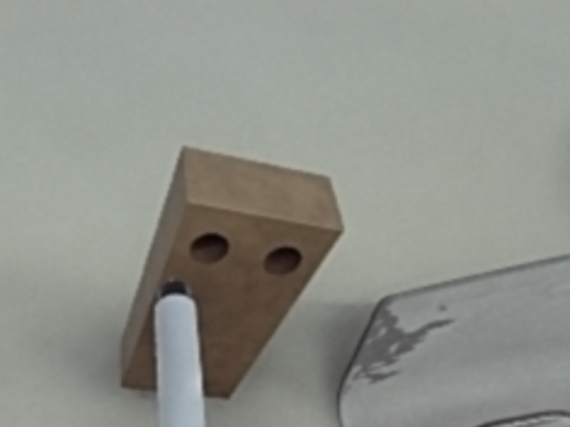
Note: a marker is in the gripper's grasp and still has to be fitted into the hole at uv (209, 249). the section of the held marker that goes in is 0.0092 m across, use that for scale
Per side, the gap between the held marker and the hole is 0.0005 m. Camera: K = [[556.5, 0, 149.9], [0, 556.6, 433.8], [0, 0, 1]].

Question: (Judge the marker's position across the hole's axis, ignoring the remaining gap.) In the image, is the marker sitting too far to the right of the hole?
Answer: No
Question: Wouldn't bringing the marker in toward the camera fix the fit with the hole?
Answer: No
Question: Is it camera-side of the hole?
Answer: Yes.
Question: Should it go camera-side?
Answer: No.
